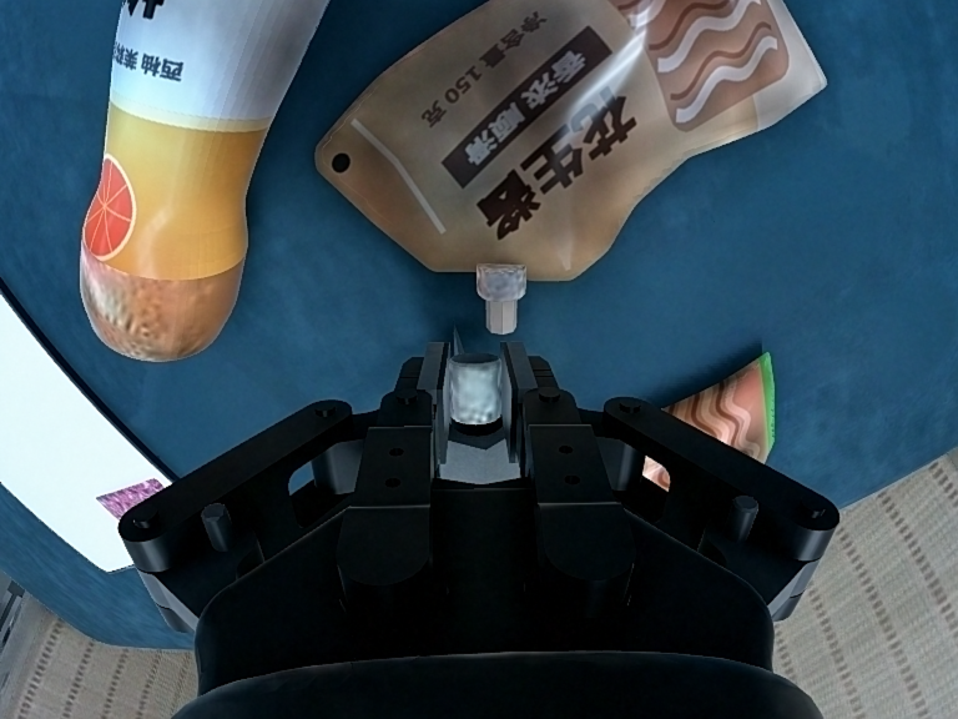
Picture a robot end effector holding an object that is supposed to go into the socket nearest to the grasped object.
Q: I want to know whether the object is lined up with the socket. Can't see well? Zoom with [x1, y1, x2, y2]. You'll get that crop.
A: [420, 340, 580, 500]
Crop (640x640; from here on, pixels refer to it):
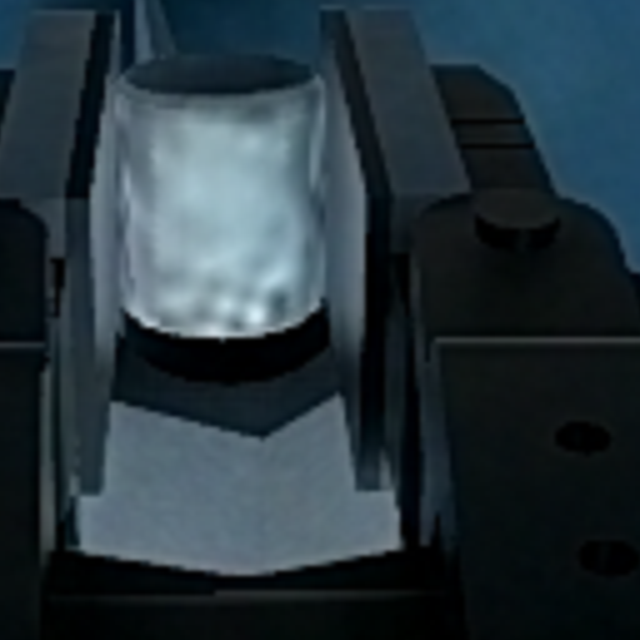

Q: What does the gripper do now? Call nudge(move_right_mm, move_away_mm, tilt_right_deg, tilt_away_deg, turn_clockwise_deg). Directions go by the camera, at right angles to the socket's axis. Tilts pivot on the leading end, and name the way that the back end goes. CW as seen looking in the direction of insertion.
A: nudge(0.6, 5.9, -1, -21, 0)
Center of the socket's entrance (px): [228, 307]
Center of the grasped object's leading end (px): [221, 307]
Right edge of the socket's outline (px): [343, 304]
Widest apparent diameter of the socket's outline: 227 px
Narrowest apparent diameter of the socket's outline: 147 px
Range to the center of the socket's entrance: 16.6 cm
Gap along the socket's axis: 5.1 mm
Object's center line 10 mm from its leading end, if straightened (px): [219, 209]
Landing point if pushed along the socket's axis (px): [222, 354]
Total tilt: 21°
